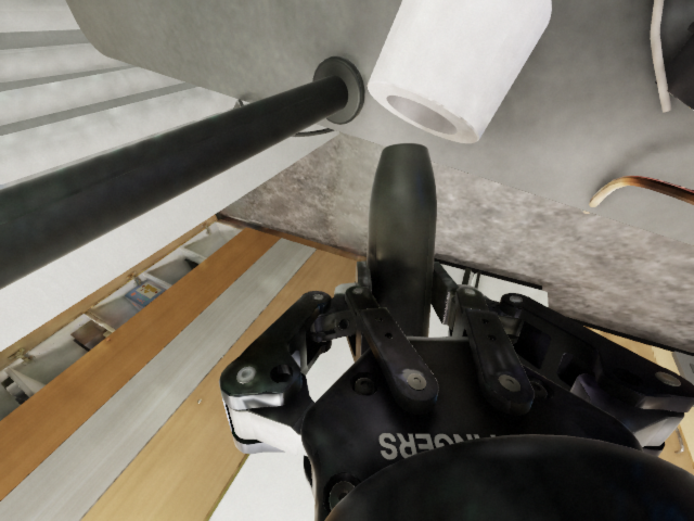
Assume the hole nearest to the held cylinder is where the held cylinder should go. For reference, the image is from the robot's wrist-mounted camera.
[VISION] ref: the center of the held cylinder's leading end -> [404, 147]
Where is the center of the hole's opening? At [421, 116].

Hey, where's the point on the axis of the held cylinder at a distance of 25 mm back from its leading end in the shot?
[402, 194]
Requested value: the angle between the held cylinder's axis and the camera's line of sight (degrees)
77°
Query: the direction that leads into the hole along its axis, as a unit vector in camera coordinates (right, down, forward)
[0.42, -0.84, -0.35]
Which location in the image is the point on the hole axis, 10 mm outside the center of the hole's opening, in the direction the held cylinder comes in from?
[411, 134]
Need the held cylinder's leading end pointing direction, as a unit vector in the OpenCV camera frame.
[0.01, -0.98, -0.17]
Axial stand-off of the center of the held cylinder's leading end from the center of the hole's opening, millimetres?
17 mm
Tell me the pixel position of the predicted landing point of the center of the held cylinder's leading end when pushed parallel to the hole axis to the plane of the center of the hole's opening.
[421, 115]
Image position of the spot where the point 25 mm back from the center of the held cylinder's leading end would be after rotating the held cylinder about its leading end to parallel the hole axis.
[383, 189]
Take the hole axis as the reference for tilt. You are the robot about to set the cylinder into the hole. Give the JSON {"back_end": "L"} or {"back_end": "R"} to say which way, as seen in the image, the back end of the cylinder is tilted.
{"back_end": "R"}
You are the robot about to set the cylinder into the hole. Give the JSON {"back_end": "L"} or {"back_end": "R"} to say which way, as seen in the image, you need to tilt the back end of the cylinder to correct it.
{"back_end": "L"}
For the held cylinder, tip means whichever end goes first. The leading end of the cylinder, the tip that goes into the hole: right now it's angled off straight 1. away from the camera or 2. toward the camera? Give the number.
1
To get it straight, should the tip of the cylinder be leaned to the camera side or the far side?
Lean it 9° to the camera side.
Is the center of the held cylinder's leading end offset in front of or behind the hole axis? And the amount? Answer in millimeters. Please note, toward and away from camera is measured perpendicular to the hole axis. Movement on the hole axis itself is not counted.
Unclear from this view: somewhere between 6 mm in front and 4 mm behind. A closer look or another angle would help.
